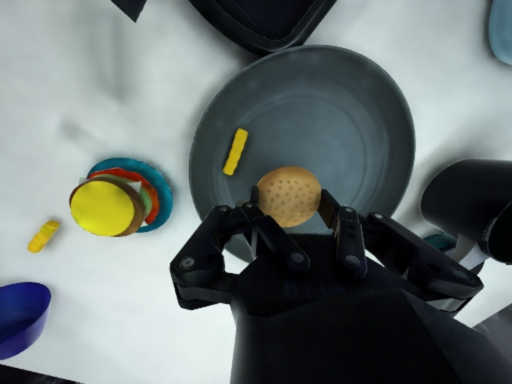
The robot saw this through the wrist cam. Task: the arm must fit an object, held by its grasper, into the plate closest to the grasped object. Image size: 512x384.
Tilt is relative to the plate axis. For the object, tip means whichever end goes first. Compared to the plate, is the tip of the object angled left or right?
Right.
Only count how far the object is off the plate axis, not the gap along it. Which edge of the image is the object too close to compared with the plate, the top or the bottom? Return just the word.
bottom
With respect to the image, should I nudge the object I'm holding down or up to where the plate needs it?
up
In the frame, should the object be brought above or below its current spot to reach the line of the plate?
Above
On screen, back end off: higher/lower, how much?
Lower, 7°
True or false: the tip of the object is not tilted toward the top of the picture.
False
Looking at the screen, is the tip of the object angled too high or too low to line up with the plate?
Too high
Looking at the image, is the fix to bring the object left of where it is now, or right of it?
The fix is to bring it right.
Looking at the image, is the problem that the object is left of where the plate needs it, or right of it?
It's left of it.
